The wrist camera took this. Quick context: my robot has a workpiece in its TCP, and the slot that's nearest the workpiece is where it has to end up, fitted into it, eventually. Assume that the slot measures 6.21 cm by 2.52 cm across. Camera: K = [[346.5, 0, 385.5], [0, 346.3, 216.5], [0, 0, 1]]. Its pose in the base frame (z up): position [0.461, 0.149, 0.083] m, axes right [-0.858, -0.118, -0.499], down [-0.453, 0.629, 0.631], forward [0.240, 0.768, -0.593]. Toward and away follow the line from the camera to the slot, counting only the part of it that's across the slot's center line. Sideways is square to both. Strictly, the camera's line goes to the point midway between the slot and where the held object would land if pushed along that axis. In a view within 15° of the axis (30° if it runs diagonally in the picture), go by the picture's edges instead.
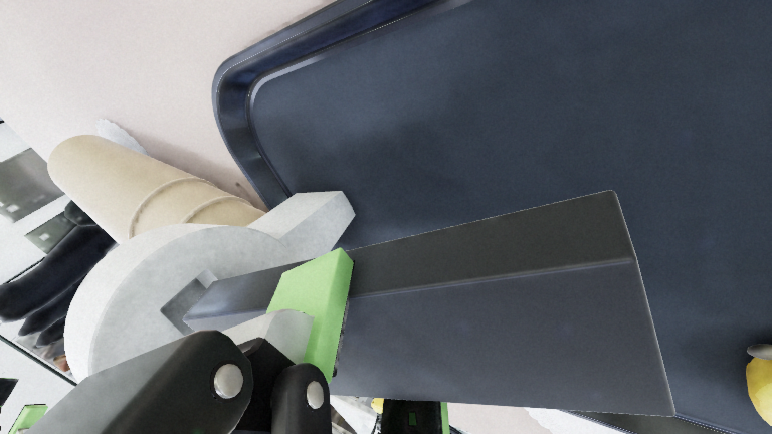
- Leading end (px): (245, 338)
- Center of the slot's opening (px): (227, 333)
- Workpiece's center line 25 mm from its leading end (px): (280, 335)
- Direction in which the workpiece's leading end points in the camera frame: [-0.82, 0.23, 0.53]
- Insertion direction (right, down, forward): [-0.77, -0.01, 0.64]
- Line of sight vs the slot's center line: 31°
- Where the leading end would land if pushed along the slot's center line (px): (233, 332)
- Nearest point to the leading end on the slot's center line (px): (239, 338)

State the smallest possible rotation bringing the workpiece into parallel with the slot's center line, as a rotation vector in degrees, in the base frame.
[-8, 11, -7]

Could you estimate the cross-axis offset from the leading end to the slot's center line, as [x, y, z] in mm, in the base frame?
[1.2, -1.8, 1.7]

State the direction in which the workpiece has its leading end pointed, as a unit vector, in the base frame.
[0.72, 0.65, 0.24]

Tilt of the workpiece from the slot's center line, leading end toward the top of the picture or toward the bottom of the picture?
Down

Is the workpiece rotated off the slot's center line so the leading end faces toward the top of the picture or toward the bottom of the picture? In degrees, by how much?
Down, 15°

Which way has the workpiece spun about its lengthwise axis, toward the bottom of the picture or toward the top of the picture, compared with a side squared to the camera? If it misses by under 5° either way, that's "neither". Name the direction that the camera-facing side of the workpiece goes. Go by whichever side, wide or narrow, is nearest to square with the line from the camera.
Up

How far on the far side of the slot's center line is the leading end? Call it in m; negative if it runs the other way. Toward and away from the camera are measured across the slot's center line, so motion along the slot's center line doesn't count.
0.0025

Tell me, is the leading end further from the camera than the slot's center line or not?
Yes

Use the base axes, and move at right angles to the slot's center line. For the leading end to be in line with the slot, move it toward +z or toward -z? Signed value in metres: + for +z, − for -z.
0.0017

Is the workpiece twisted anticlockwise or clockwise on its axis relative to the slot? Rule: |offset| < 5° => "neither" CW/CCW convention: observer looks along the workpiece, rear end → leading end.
neither

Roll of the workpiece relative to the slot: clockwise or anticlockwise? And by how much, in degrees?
Anticlockwise, 3°
